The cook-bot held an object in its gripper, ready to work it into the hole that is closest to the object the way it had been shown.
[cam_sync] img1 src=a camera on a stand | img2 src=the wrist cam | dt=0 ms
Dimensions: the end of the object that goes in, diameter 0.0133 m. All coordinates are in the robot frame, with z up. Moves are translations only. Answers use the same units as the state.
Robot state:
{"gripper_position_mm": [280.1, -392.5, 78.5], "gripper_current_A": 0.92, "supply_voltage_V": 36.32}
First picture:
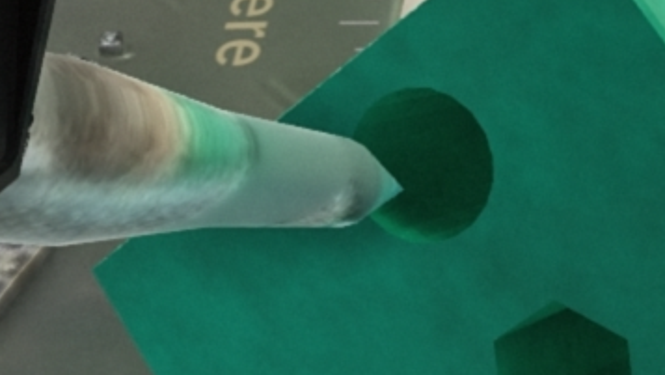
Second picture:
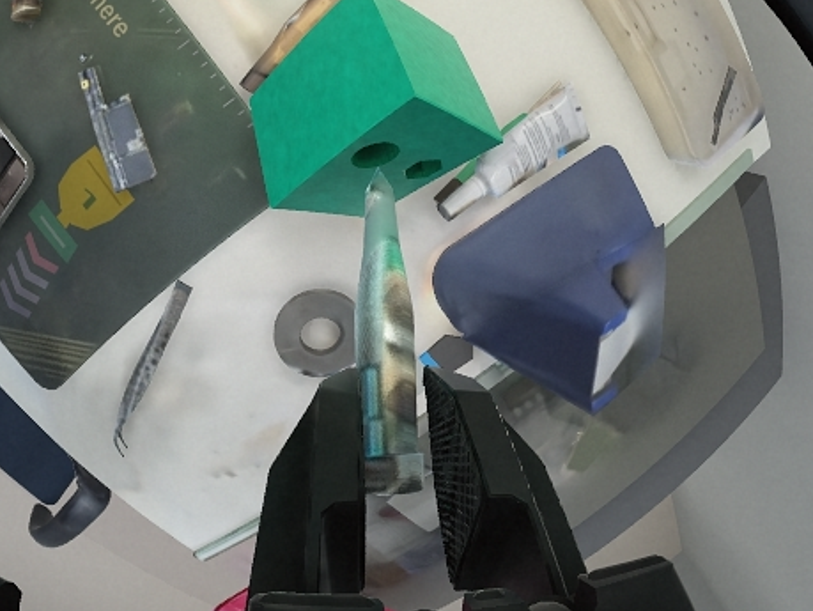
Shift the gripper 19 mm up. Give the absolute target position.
[280.1, -392.5, 97.5]
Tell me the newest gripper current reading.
0.92 A
